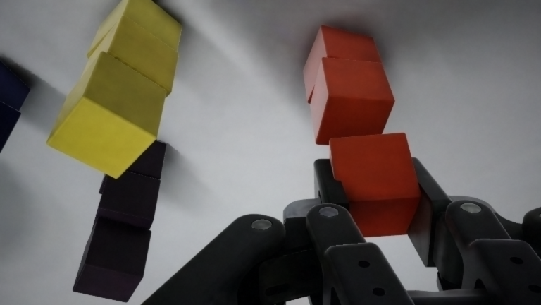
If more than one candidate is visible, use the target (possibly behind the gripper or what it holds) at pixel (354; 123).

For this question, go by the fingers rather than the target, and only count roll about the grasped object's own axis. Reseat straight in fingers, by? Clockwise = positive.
+5°
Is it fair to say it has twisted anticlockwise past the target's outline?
Yes
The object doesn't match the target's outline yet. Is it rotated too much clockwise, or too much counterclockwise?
It's rotated too much counterclockwise.
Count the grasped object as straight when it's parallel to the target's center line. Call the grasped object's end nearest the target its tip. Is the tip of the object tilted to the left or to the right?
The tip is tilted to the right.
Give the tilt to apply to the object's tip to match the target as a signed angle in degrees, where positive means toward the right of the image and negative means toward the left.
-3°
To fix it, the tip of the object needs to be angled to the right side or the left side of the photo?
It needs to be angled to the left side.
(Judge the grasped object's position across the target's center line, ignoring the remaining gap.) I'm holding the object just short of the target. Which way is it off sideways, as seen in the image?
Right.
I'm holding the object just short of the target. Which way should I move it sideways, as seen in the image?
Left.
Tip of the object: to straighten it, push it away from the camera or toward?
Away
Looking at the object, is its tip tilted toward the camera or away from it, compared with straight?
toward
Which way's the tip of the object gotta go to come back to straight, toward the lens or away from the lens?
Away
